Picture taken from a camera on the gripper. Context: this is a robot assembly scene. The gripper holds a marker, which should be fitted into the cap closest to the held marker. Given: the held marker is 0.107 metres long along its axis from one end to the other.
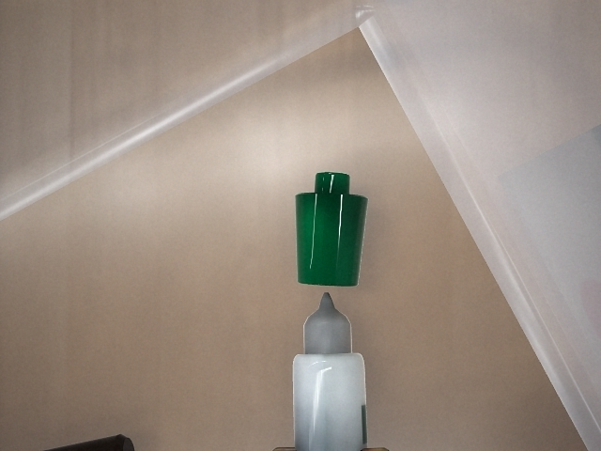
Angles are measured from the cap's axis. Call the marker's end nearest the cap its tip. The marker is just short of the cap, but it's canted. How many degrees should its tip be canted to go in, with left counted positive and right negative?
-5°
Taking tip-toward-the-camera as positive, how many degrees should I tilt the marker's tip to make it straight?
9 degrees
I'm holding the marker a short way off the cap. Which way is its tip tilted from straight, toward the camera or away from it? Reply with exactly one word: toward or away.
away
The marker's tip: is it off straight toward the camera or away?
Away, by 9°.
